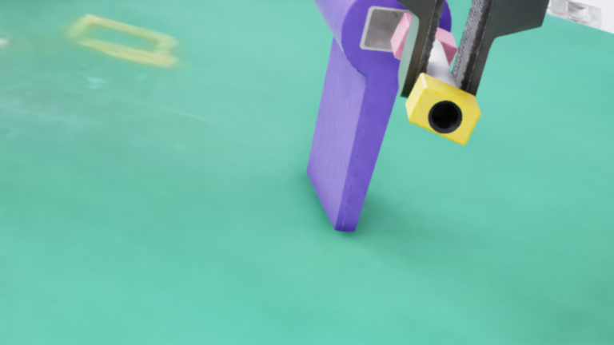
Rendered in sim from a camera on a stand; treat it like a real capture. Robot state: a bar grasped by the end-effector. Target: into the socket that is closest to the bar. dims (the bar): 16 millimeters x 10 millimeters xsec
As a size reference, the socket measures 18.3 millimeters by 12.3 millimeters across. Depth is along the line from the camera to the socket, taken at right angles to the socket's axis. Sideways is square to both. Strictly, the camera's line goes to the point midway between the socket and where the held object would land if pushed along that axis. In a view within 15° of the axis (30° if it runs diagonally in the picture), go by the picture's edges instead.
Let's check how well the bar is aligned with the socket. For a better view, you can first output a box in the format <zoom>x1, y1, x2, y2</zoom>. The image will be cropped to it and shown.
<zoom>330, 0, 530, 200</zoom>
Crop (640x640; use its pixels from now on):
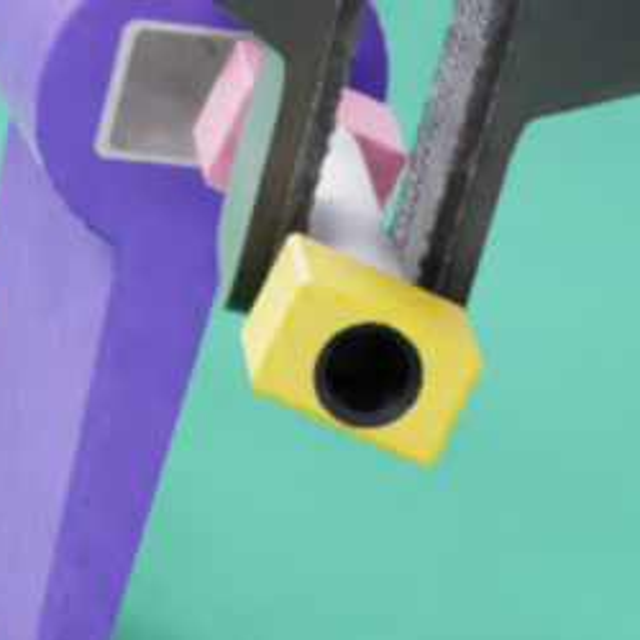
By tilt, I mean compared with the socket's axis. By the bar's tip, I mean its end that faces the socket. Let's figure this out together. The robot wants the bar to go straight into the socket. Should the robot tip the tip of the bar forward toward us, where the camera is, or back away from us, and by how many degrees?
Forward toward us, 17 degrees.
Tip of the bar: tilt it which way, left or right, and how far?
4° to the left
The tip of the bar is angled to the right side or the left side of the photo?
It is angled to the right side.
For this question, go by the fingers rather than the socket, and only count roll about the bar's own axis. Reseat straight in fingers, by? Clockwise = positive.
-12°
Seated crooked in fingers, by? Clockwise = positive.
+12°
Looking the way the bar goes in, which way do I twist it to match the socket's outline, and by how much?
Counterclockwise, 14°
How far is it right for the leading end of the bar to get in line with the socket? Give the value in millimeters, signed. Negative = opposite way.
-4.8
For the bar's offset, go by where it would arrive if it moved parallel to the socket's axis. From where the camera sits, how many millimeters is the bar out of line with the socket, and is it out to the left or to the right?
4.8 mm, to the right
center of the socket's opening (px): (214, 99)
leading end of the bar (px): (292, 121)
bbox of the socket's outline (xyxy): [106, 27, 323, 168]
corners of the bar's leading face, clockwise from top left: (237, 36), (395, 108), (347, 205), (189, 134)
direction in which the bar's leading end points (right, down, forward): [-0.02, -0.30, 0.95]
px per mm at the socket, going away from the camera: 9.4
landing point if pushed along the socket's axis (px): (269, 86)
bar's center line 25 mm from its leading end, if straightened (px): (374, 241)
